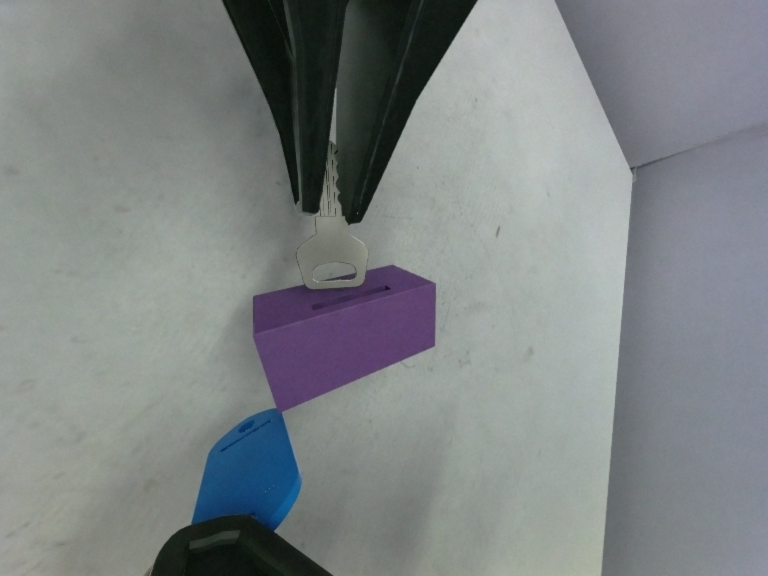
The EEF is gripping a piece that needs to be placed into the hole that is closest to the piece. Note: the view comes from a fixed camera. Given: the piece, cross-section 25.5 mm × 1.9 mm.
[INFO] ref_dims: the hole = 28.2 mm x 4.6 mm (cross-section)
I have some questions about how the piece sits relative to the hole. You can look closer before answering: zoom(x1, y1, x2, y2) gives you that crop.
zoom(210, 120, 450, 360)
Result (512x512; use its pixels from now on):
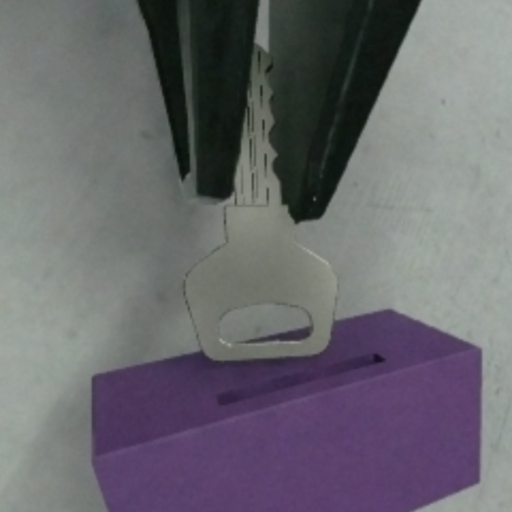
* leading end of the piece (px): (268, 358)
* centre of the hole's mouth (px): (304, 376)
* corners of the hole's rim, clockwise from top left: (213, 395), (374, 352), (387, 360), (220, 406)
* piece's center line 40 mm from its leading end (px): (252, 111)
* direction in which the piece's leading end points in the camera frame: [0.03, 0.99, 0.15]
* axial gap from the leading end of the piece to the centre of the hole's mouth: 1 mm
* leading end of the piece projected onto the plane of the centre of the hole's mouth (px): (269, 365)
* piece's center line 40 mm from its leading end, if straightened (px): (225, 97)
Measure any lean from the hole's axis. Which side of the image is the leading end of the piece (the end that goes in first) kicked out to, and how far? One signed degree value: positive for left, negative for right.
5°
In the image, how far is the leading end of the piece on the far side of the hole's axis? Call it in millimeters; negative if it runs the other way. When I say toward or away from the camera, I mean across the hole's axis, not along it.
7
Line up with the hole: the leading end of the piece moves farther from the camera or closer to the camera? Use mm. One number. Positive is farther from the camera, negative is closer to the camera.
-7
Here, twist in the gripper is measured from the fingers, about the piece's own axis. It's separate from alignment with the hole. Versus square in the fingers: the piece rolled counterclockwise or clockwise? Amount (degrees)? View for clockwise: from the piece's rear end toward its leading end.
clockwise, 15 deg
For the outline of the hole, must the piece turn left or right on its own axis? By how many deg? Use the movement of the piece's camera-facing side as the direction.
right, 12 deg
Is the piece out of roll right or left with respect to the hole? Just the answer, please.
left
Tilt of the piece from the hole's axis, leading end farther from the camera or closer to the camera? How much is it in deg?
closer, 12 deg
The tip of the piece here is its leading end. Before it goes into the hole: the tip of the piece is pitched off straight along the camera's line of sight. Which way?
Toward the lens
